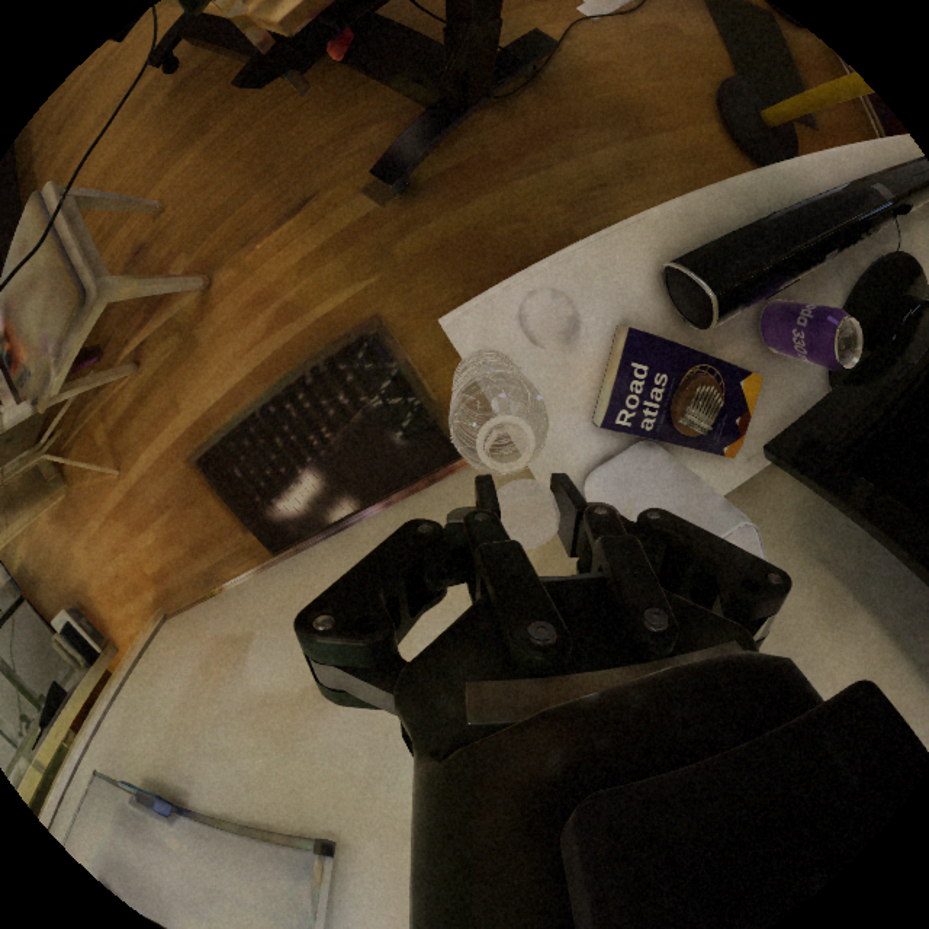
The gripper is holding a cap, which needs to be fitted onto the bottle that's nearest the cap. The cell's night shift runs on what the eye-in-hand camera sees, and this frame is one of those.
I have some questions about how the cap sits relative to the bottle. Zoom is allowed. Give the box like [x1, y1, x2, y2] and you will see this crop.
[430, 410, 590, 570]
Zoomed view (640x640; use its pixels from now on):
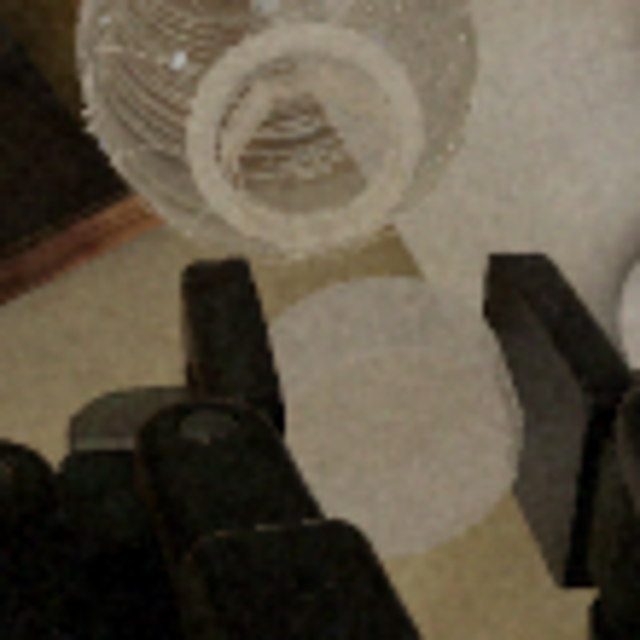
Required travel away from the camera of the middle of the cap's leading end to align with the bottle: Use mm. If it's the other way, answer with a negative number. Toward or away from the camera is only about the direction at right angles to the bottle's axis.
-11.6
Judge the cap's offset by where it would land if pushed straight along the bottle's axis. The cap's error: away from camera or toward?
Away from the camera.
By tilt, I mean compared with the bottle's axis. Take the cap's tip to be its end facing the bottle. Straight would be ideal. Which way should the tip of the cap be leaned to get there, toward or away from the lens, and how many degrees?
Away from the lens, 6°
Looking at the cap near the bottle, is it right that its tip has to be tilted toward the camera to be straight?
No
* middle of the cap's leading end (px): (372, 385)
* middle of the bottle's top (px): (316, 174)
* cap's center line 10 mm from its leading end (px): (386, 441)
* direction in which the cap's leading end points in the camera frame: [-0.02, -0.50, 0.87]
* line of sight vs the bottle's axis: 23°
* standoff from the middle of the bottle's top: 34.1 mm
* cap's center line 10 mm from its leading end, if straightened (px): (385, 433)
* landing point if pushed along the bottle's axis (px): (335, 253)
